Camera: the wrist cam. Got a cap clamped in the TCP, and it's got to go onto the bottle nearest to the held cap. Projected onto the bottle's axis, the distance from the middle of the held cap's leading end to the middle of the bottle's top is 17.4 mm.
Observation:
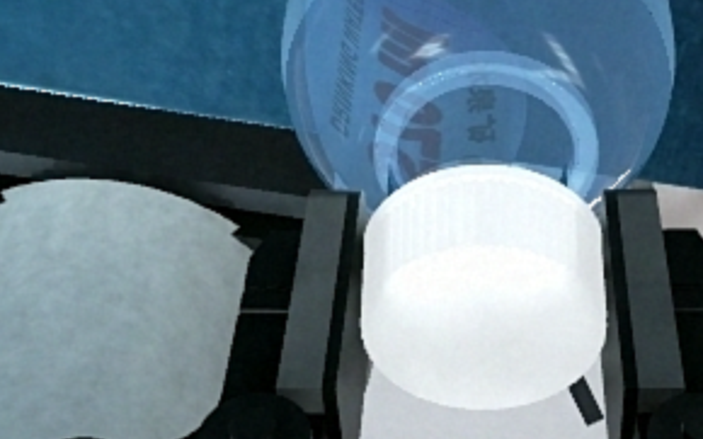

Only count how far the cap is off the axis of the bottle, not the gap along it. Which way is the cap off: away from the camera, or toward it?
away
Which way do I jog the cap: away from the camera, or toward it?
toward
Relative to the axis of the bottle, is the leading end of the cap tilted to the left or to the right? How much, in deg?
0°
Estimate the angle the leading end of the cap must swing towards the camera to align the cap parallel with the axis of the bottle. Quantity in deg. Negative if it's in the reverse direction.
-5
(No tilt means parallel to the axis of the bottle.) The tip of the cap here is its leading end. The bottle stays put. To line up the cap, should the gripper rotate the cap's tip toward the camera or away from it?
Rotate the tip 5° away from the camera.
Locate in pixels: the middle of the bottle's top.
[486, 159]
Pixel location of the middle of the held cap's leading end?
[483, 252]
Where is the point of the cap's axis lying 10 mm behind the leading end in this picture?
[483, 309]
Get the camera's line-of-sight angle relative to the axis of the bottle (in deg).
37
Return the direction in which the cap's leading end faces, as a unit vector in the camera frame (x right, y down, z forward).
[0.01, -0.75, 0.67]
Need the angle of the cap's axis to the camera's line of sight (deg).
46
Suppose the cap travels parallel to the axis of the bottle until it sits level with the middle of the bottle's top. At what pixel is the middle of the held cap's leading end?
[483, 171]
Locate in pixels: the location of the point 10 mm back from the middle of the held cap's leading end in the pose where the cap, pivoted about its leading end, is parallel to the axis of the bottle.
[483, 304]
